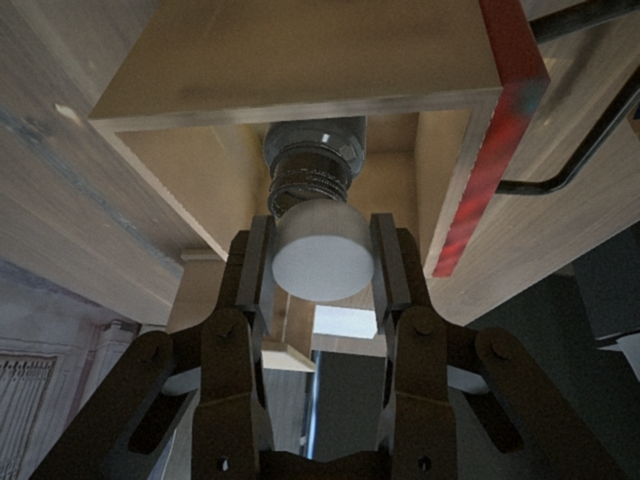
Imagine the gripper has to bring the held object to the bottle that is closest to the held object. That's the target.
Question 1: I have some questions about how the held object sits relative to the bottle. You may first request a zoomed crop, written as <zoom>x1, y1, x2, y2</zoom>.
<zoom>200, 100, 440, 340</zoom>
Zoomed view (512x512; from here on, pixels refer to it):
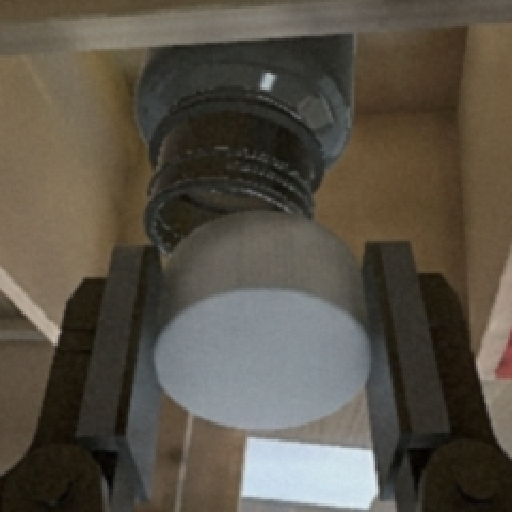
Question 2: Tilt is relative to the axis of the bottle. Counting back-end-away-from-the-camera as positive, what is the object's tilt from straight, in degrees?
-18 degrees
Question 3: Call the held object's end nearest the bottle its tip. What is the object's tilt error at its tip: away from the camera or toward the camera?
The tip is off by 18° away from the camera.
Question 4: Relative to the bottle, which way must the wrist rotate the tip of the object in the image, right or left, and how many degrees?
Right, 4 degrees
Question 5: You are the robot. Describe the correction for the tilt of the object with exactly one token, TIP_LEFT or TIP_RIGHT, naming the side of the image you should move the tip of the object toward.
TIP_RIGHT
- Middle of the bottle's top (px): (226, 237)
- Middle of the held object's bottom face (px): (262, 290)
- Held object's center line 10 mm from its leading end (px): (262, 329)
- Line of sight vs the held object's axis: 44°
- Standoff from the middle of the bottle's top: 10.9 mm
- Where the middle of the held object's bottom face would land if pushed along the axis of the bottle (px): (267, 240)
